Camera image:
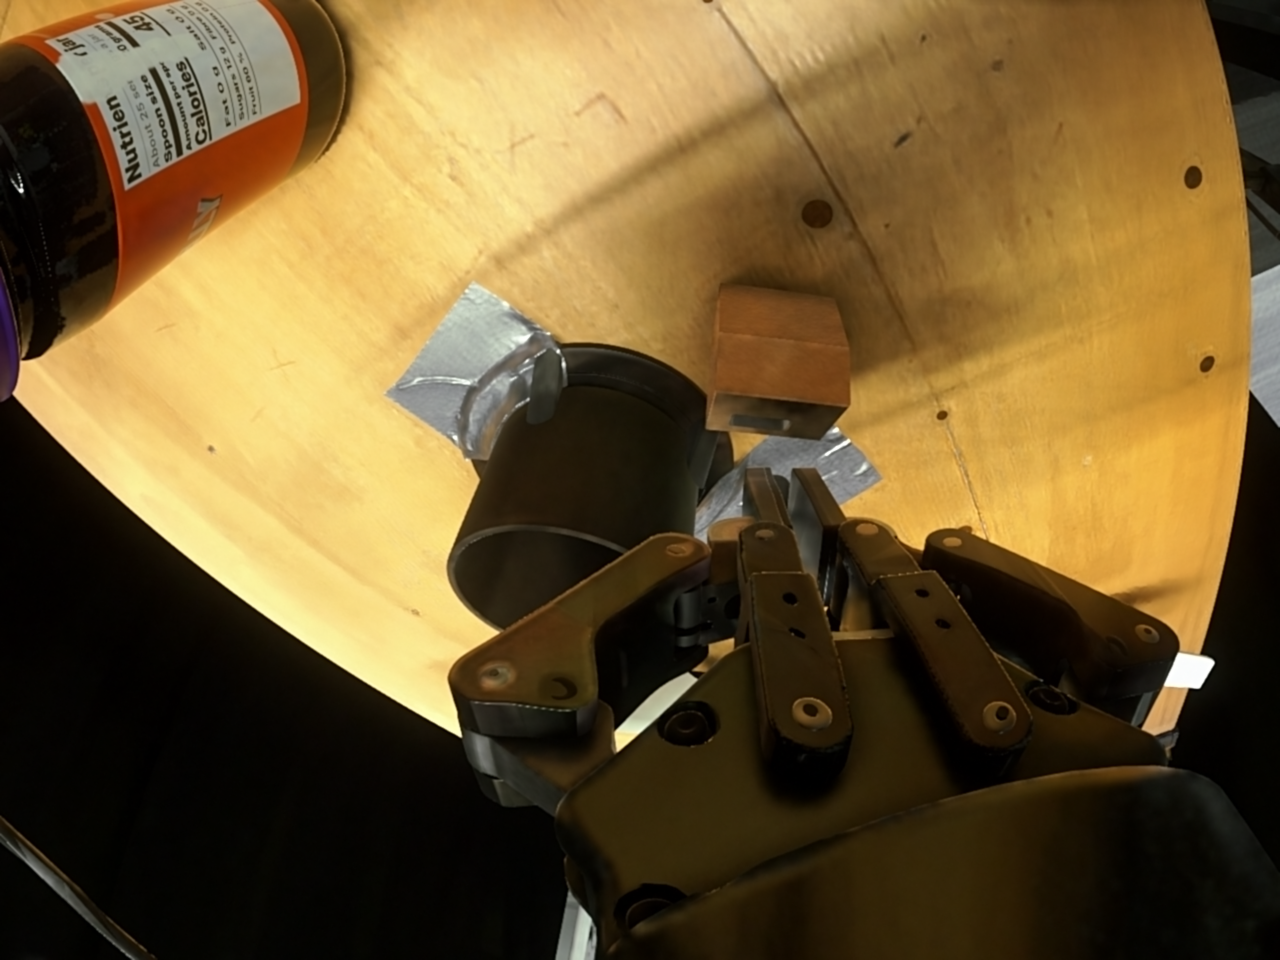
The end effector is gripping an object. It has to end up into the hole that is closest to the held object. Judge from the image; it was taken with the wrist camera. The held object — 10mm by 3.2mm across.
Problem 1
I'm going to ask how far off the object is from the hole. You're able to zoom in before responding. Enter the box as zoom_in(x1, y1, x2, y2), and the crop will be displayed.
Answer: zoom_in(720, 360, 870, 510)
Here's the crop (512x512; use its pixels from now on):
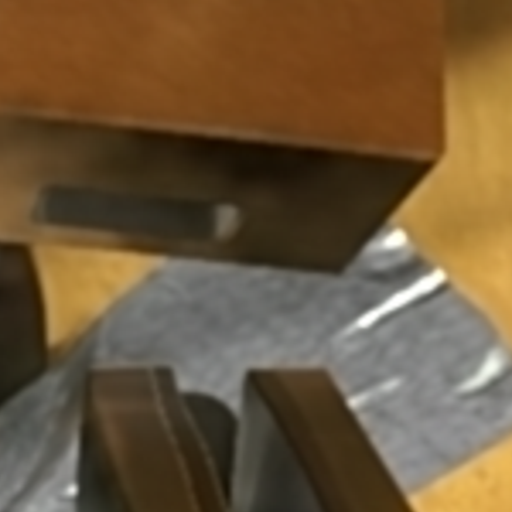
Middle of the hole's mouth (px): (137, 215)
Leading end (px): (183, 394)
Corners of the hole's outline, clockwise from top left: (52, 187), (240, 207), (218, 241), (38, 222)
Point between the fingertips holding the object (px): (196, 473)
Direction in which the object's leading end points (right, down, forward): [0.01, -0.96, 0.27]
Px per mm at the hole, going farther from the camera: 4.0
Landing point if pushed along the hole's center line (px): (190, 239)
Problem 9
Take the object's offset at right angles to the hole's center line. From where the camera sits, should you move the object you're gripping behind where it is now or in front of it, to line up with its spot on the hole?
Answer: In front
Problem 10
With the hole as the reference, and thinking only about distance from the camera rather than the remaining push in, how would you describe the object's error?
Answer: Further from the camera than the target
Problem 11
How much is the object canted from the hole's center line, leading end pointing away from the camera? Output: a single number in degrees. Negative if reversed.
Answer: 1
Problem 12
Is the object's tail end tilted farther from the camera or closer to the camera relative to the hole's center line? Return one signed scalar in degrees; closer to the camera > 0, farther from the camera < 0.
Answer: 1
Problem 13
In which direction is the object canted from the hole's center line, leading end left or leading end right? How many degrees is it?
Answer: Left, 5°
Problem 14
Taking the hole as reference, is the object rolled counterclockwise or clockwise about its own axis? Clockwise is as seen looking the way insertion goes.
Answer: Clockwise
